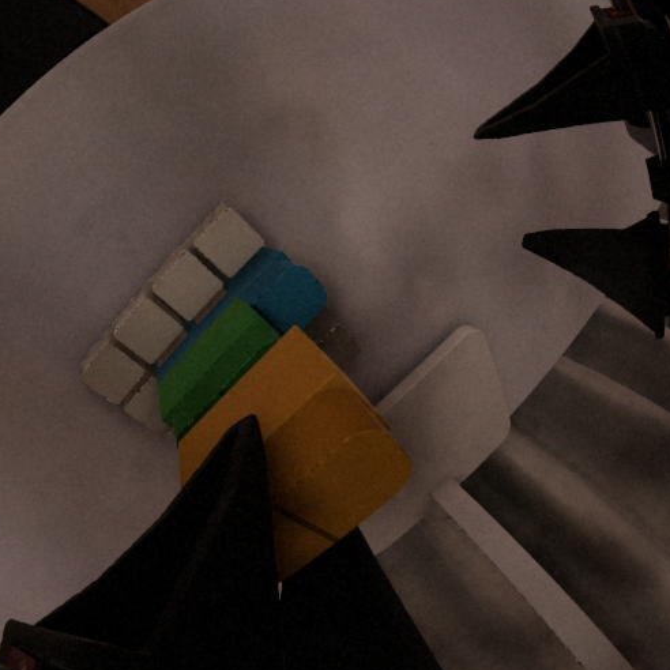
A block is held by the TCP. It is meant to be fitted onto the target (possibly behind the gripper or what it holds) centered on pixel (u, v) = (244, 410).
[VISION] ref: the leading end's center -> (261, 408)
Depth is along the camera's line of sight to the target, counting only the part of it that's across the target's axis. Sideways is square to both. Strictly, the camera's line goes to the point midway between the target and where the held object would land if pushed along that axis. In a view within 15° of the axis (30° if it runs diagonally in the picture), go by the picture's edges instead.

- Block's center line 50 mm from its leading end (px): (299, 504)
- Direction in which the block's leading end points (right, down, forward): [-0.20, -0.48, 0.85]
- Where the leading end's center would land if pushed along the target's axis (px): (256, 400)
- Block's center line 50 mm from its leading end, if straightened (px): (316, 496)
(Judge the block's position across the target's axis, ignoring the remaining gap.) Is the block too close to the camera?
Yes.
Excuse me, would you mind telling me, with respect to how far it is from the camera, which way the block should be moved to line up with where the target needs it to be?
Farther from the camera
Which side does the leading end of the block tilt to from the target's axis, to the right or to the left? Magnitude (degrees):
Right, 6 deg
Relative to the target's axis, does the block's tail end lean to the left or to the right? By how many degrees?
Left, 6 deg
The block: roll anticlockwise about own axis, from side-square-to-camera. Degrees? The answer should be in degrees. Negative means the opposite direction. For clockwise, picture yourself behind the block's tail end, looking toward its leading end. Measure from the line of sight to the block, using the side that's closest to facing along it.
26
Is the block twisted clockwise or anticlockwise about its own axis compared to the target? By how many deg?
Anticlockwise, 1 deg
